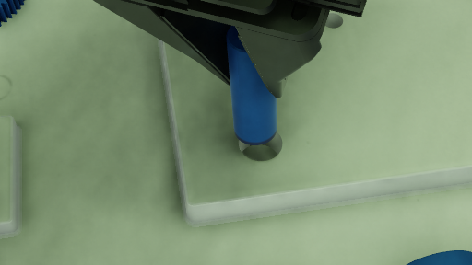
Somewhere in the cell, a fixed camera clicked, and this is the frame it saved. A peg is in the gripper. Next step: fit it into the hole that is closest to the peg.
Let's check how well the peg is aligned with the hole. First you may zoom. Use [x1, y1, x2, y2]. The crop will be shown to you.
[130, 40, 320, 230]
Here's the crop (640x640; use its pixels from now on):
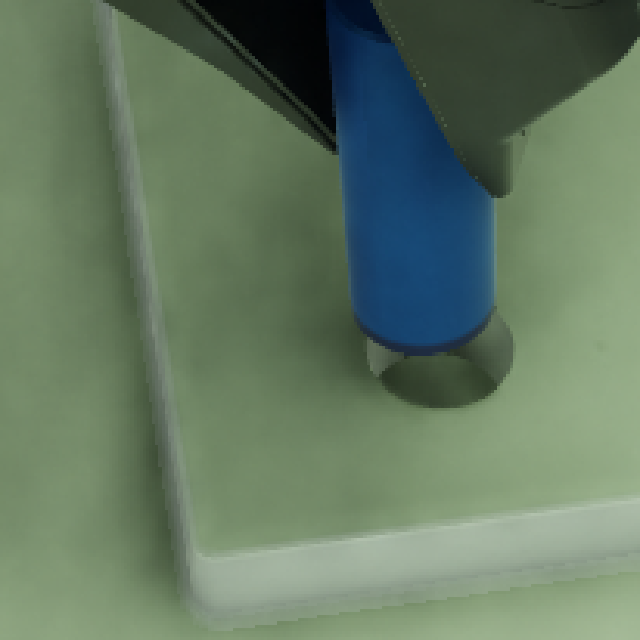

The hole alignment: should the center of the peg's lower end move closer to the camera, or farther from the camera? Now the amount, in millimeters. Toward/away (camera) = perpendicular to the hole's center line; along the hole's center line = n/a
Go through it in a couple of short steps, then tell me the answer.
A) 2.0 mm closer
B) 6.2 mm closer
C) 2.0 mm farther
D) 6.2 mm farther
Bottom at [423, 300], hole at [439, 346]
Gap along the axis ≈ 11.5 mm
Pushed straight in, it lands at [420, 359]
Its miss has a component of 14.2 px closer to the camera
Scale that way ≈ 7.16 px/mm
Offset = 14.2 / 7.16 = 2.0 mm
Answer: C

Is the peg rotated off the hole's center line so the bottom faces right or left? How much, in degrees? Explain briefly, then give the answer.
Bottom at [423, 300]
30 mm back along its center line: [412, 117]
If it were straight, that would be at [433, 128]
The difference has a component of 20.8 px left
At about 9.91 px/mm, that's 20.8 / 9.91 = 2.1 mm
Its tail end leans asin(2.1 / 30) = 4° that way, so its bottom points right
Answer: right, 4 deg
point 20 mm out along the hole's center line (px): [446, 241]
